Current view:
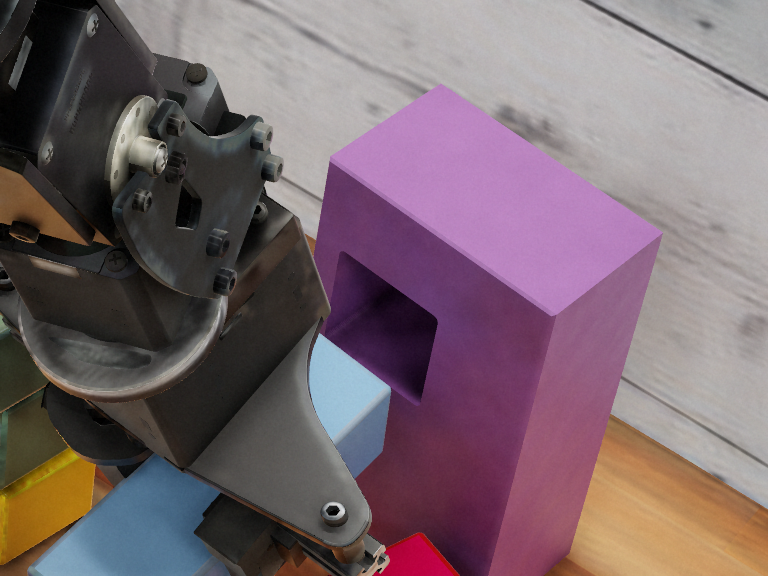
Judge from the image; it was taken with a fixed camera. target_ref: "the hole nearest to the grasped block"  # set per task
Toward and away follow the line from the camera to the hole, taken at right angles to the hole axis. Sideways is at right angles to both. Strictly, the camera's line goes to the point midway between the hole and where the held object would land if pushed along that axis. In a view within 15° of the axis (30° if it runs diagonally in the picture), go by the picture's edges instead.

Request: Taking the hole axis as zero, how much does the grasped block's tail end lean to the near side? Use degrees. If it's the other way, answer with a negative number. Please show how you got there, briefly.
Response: Leading end at (341, 383)
50 mm back along its center line: (196, 523)
If it were straight, that would be at (192, 493)
The difference has a component of 18.8 px to the far side
At about 2.32 px/mm, that's 18.8 / 2.32 = 8.1 mm
Its tail end leans asin(8.1 / 50) = 9° that way, so its leading end points to the near side
=> -9
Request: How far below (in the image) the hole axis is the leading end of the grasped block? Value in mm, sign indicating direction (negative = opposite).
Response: 4.9
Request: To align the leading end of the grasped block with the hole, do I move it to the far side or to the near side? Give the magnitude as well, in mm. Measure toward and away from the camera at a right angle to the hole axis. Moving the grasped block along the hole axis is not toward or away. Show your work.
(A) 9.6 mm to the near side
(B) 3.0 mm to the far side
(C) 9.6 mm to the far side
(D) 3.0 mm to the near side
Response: Leading end at (341, 383), hole at (379, 328)
Gap along the axis ≈ 11.0 mm
Pushed straight in, it lands at (372, 360)
Its miss has a component of 24.3 px to the far side
Scale that way ≈ 2.52 px/mm
Offset = 24.3 / 2.52 = 9.6 mm
=> A
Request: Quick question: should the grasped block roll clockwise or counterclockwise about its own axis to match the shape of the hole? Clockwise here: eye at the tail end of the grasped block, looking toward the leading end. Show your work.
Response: Across its leading end, its midline runs from (294, 346) to (389, 419)
Matched to the hole, that would run from (294, 349) to (390, 416)
So it's rolled about 5° clockwise
=> Counterclockwise
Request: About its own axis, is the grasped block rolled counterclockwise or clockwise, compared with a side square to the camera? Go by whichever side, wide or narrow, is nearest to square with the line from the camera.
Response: Counterclockwise
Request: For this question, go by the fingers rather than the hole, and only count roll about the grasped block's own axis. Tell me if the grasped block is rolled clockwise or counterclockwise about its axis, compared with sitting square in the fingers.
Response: Clockwise
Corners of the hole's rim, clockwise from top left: (339, 248), (438, 319), (419, 408), (323, 338)
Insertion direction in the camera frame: [0.65, -0.47, 0.60]
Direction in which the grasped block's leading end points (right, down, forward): [0.64, -0.61, 0.46]
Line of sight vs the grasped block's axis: 65°
